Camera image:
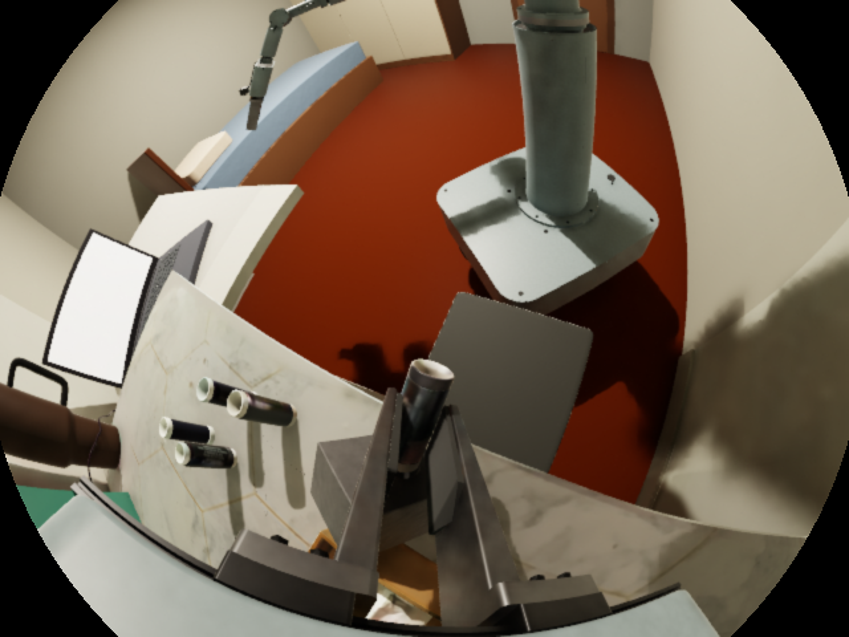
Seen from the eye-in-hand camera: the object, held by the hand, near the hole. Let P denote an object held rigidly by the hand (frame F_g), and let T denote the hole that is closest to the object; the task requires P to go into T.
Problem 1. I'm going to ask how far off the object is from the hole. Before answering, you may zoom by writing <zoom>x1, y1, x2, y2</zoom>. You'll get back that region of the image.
<zoom>310, 320, 500, 510</zoom>
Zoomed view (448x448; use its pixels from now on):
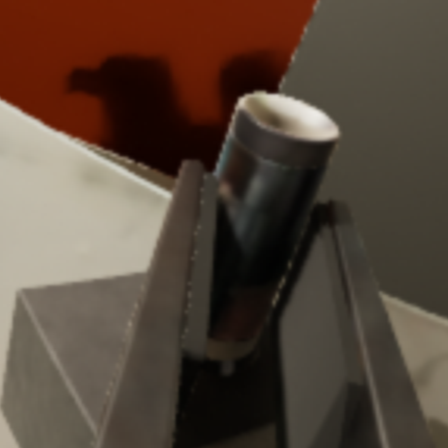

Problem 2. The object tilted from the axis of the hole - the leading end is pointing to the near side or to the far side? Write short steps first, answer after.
Leading end at (211, 330)
50 mm back along its center line: (287, 124)
If it were straight, that would be at (286, 130)
The difference has a component of 6.9 px to the far side
At about 2.34 px/mm, that's 6.9 / 2.34 = 2.9 mm
Its rear end leans asin(2.9 / 50) = 3° that way, so its leading end points to the near side
Answer: near side
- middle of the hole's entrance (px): (207, 334)
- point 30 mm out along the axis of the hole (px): (248, 226)
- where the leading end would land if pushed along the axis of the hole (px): (209, 336)
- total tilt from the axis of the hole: 3 degrees
